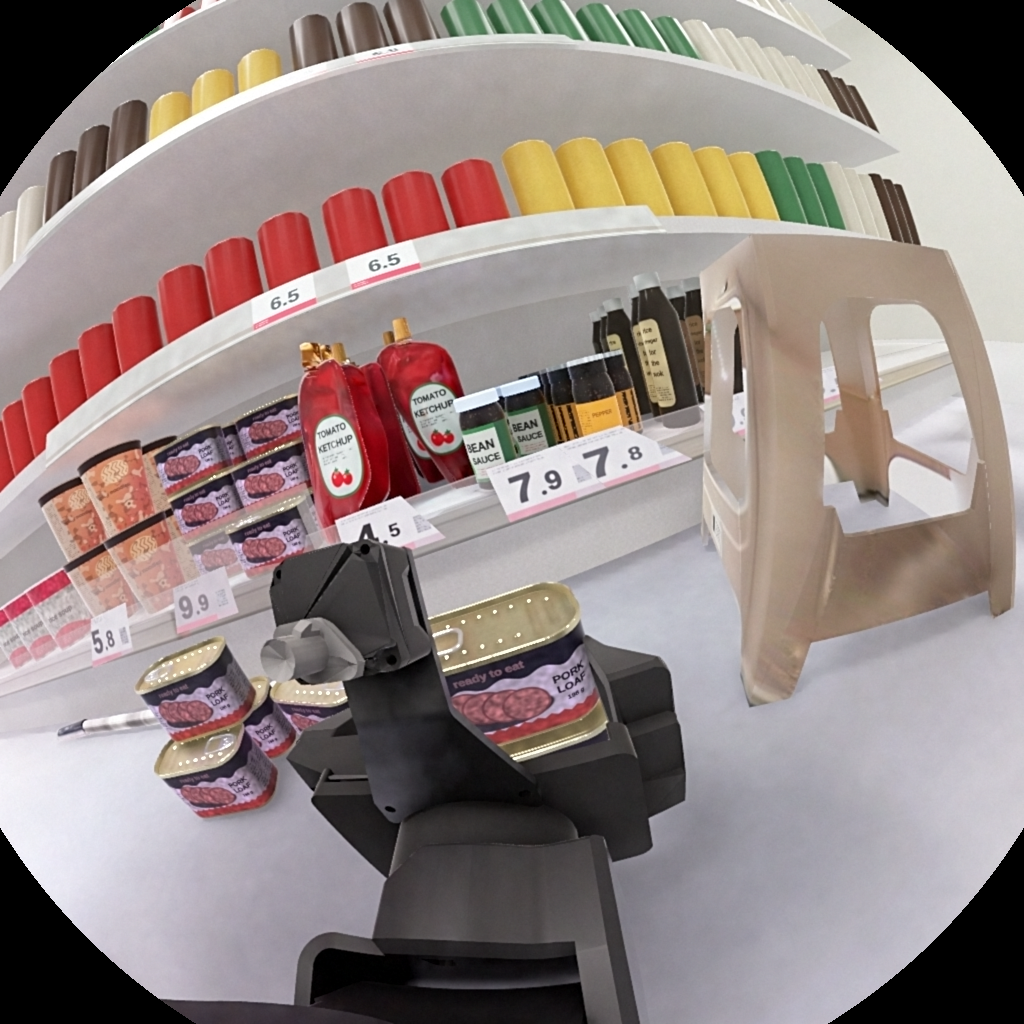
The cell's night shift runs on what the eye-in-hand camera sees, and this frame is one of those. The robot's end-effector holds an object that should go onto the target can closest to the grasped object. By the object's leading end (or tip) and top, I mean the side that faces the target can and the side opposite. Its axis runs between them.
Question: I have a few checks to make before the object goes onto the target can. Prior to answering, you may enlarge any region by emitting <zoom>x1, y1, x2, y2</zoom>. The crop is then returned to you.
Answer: <zoom>370, 510, 700, 840</zoom>
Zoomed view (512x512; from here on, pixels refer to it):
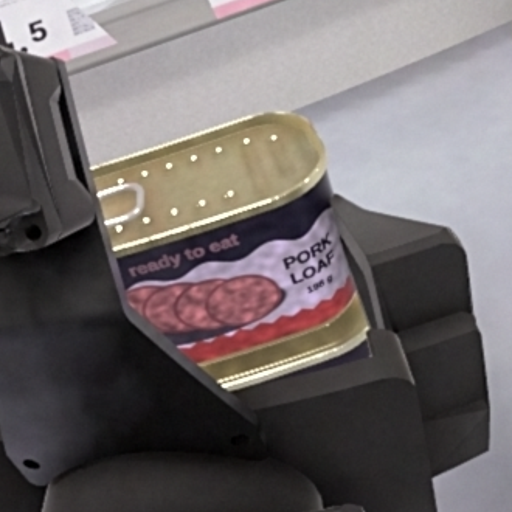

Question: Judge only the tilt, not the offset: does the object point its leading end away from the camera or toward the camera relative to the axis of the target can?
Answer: Toward

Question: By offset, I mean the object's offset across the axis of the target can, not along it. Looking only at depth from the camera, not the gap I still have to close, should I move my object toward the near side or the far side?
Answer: Toward the near side.

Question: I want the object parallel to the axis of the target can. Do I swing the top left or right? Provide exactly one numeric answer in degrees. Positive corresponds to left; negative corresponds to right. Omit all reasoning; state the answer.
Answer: -1

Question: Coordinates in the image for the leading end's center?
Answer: [224, 310]

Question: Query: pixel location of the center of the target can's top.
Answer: [237, 321]

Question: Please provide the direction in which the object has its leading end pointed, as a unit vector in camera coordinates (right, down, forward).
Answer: [0.30, 0.92, 0.26]

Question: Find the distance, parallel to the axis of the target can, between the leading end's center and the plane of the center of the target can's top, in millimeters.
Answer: 2 mm
